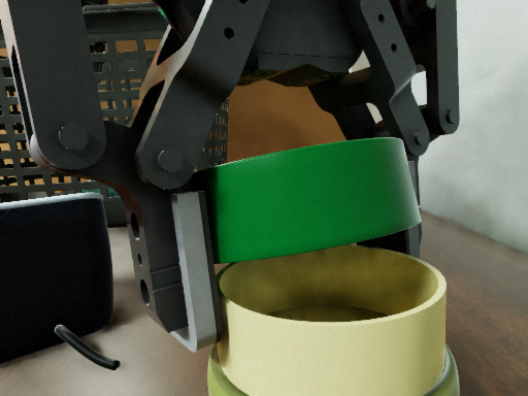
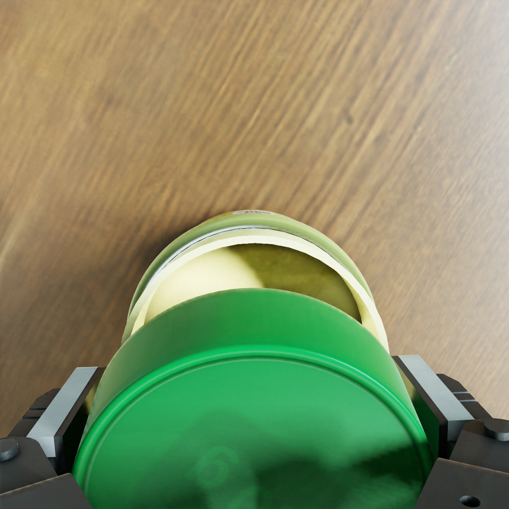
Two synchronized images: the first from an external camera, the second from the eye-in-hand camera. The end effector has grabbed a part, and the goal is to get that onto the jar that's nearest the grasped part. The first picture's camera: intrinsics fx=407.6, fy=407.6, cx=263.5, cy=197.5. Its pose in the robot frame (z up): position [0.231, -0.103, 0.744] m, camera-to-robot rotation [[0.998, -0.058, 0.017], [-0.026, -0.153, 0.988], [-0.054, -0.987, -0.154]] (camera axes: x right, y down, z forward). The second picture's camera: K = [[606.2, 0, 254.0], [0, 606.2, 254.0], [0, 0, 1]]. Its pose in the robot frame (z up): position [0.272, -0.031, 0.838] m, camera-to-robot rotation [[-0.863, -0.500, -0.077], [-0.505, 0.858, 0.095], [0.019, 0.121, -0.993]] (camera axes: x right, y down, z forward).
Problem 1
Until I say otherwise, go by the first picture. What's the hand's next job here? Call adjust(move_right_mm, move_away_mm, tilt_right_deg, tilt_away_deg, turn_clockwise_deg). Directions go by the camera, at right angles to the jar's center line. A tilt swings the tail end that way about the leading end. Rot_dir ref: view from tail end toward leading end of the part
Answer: adjust(6.5, -9.7, 8, -9, 0)
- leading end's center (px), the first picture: (300, 238)
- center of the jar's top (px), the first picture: (324, 274)
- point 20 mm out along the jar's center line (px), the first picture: (322, 202)
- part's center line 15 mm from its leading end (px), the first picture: (291, 188)
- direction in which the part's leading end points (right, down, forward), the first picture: [0.18, 0.98, -0.02]
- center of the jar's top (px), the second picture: (254, 370)
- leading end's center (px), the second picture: (251, 434)
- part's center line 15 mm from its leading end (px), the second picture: (253, 481)
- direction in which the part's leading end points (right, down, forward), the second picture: [-0.03, -0.33, 0.94]
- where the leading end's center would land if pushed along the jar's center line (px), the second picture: (251, 420)
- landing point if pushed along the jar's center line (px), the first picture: (301, 263)
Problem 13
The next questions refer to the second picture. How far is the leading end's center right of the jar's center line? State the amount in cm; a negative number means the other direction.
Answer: -0.13
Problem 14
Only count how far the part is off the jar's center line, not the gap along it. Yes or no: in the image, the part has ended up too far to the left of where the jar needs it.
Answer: Yes
